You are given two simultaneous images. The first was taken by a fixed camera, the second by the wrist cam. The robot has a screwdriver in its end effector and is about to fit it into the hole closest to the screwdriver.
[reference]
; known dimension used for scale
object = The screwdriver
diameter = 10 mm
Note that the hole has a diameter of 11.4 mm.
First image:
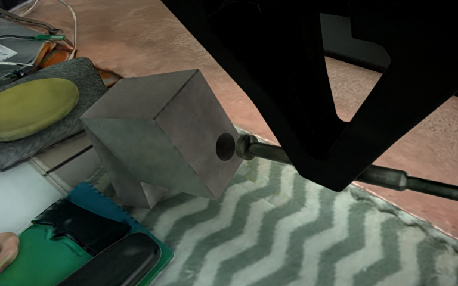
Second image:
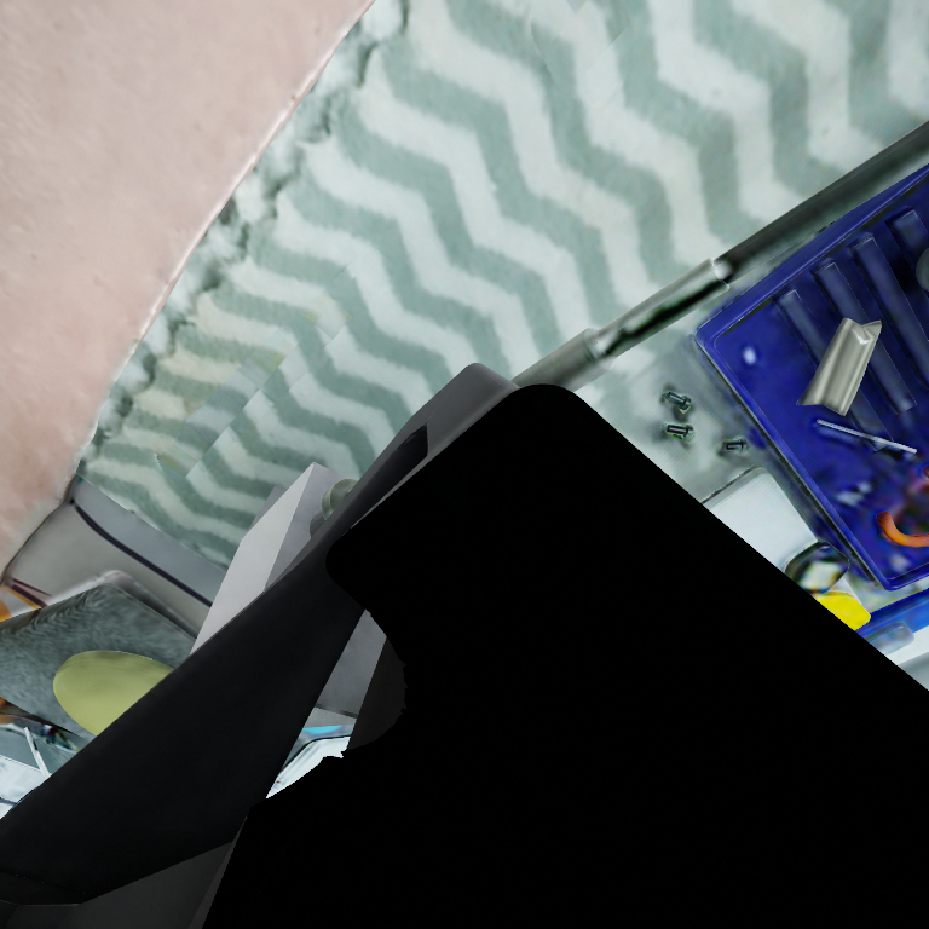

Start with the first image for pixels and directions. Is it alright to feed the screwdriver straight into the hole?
Not yet. Swing the screwdriver's rear end 6° toward the top of the picture and 2° further from the camera, pivoting on its leading end. Shift the screwdriver 0.9 mm toward the bottom of the picture and 2.4 mm nearer to the camera. Then guide it straight in.
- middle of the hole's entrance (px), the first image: (225, 147)
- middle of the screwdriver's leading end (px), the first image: (242, 146)
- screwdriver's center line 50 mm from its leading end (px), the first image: (368, 173)
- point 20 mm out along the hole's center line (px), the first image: (266, 150)
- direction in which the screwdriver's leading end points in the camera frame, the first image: [-0.70, -0.15, 0.70]
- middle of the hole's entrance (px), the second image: (337, 531)
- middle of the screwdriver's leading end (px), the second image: (343, 510)
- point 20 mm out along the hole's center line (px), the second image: (383, 496)
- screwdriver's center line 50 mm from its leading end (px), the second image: (539, 386)
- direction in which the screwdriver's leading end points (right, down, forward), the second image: [-0.66, 0.38, 0.65]
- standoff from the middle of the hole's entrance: 6.9 mm
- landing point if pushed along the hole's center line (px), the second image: (329, 521)
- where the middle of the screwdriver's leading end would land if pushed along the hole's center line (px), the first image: (229, 145)
